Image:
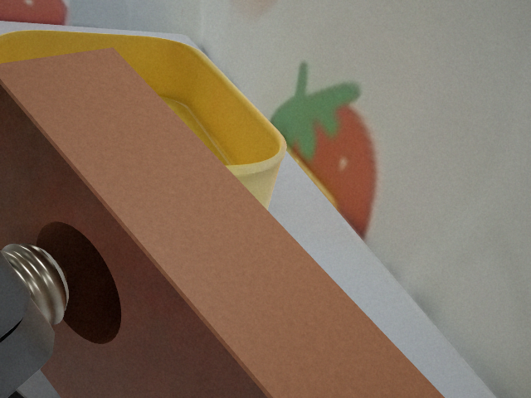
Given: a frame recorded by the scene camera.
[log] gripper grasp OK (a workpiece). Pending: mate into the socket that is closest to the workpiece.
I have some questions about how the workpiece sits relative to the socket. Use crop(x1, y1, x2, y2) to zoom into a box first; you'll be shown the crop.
crop(0, 120, 260, 380)
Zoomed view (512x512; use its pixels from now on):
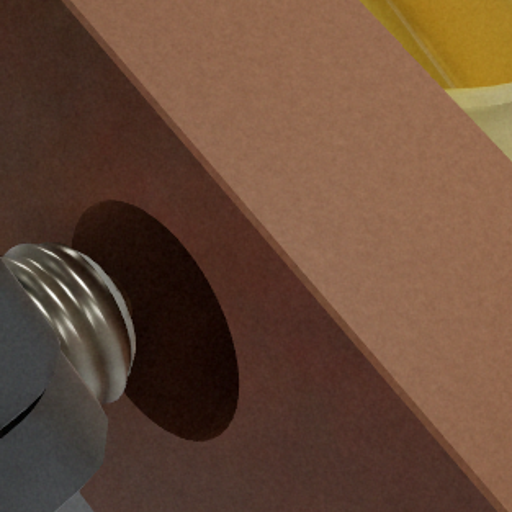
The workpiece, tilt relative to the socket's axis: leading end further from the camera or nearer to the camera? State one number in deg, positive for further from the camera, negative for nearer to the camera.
-2
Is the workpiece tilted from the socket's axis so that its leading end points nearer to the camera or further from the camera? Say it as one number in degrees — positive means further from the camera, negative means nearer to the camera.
-2
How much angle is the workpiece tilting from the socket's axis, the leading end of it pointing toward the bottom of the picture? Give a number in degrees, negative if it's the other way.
-2
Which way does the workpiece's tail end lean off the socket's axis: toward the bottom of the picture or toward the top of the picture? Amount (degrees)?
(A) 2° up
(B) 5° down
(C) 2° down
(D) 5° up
C
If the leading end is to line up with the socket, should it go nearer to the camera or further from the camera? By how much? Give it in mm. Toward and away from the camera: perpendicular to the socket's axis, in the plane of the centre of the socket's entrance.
2 mm nearer
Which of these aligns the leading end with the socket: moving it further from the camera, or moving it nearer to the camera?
Nearer
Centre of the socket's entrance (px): (150, 323)
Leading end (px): (120, 295)
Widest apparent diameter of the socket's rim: 263 px
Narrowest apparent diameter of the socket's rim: 130 px
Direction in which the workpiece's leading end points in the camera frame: [0.60, -0.36, 0.72]
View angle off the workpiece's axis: 65°
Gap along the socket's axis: 1 mm
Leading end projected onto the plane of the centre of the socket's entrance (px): (126, 292)
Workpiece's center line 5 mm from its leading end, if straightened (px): (88, 310)
